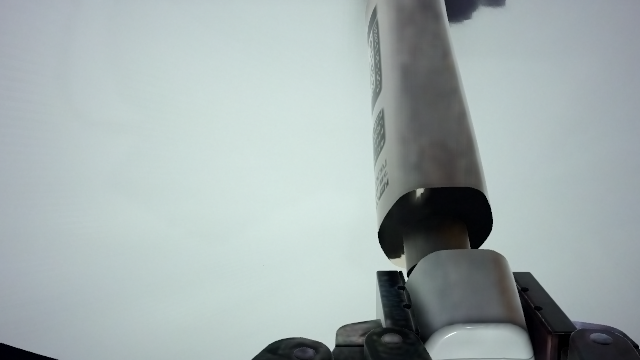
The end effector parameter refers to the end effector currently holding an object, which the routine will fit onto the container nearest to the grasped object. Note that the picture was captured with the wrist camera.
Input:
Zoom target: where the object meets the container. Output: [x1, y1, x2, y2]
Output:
[360, 170, 550, 360]
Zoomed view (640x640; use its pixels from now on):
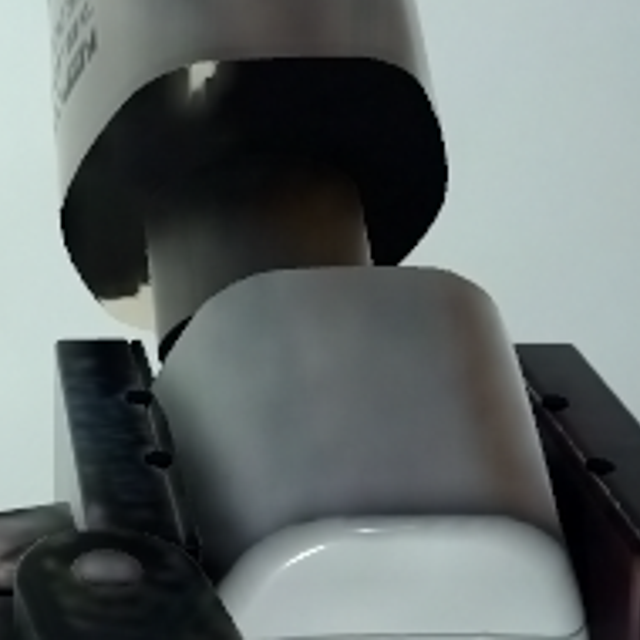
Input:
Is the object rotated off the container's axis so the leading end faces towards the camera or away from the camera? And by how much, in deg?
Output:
Away, 16°
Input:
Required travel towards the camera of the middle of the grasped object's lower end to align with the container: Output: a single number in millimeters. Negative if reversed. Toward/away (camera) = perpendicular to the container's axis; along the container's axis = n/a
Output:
6.1
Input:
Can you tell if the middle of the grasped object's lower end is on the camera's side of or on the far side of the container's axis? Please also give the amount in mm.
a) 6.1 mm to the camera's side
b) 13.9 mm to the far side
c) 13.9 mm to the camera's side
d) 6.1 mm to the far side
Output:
d
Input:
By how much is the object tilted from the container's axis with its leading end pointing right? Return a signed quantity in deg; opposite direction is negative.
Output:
-3
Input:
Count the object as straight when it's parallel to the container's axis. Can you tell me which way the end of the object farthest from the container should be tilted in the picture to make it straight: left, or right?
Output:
Left
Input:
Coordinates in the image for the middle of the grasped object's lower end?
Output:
(323, 466)
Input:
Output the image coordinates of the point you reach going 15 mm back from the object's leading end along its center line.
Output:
(358, 626)
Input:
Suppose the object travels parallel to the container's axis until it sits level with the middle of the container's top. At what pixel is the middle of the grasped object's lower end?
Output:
(309, 375)
